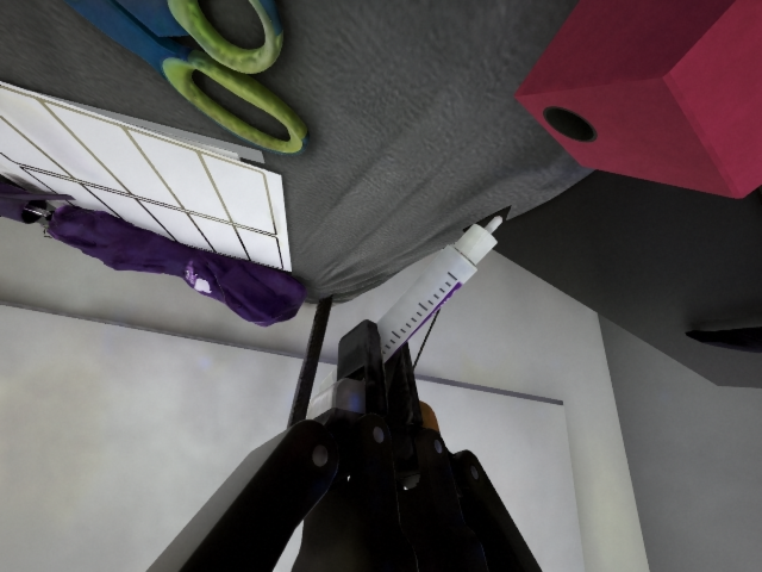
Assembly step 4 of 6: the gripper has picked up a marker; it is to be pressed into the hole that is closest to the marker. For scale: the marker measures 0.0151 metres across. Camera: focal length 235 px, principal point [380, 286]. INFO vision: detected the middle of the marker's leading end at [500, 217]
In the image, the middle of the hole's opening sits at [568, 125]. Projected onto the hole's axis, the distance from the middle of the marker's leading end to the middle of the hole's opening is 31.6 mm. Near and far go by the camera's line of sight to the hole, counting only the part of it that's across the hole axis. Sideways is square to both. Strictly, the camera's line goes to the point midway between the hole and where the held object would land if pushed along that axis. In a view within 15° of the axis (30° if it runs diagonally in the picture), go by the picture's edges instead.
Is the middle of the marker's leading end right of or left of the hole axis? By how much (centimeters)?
right, 0.26 cm

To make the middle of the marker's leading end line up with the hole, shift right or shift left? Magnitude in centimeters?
left, 0.26 cm

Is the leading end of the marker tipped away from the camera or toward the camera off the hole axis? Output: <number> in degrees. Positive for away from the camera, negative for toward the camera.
14

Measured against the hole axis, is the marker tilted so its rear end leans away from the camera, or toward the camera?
toward

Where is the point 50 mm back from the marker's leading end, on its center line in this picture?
[410, 311]

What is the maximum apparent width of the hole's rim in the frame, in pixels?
53 px

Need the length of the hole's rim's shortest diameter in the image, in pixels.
22 px

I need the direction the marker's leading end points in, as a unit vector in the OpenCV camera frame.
[0.64, -0.73, -0.25]

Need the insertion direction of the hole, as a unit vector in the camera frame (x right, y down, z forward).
[0.51, -0.73, -0.46]

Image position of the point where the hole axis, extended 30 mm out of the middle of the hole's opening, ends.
[498, 209]

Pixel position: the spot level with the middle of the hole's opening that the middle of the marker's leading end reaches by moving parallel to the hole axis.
[576, 129]
